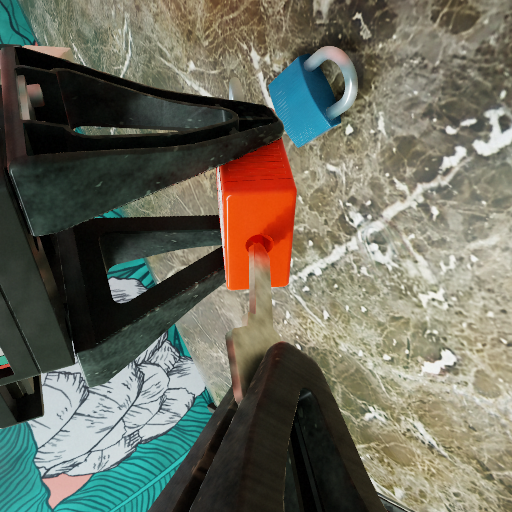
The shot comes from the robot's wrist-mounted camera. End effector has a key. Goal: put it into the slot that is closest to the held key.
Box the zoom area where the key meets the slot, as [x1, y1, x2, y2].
[190, 220, 320, 350]
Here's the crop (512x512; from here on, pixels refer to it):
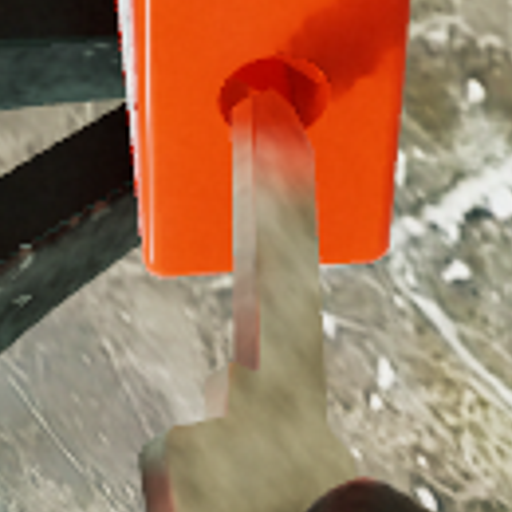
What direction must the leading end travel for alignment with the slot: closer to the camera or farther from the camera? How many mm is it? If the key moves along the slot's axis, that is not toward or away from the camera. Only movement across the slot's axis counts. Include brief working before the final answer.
Leading end at (272, 103), slot at (273, 98)
Gap along the axis ≈ 0.7 mm
Pushed straight in, it lands at (271, 97)
Its miss has a component of 1.3 px closer to the camera
Scale that way ≈ 9.89 px/mm
Offset = 1.3 / 9.89 = 0.1 mm
Final answer: Farther, 0.1 mm
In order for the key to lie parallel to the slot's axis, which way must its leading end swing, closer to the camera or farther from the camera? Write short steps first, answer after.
If it were straight, the key would be seen about 43° from end-on
It's seen about 42° from end-on
Its back end leans 43 - 42 = 1° closer to the camera, so its leading end points farther from the camera
Final answer: Closer
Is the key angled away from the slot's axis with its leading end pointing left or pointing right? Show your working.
Leading end at (272, 103)
30 mm back along its center line: (281, 420)
If it were straight, that would be at (329, 424)
The difference has a component of 46.5 px left
At about 15.87 px/mm, that's 46.5 / 15.87 = 2.9 mm
Its back end leans asin(2.9 / 30) = 6° that way, so its leading end points right
Final answer: Right
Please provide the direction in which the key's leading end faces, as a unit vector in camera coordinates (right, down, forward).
[-0.01, -0.68, 0.73]
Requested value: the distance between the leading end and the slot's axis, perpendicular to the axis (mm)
0.2 mm
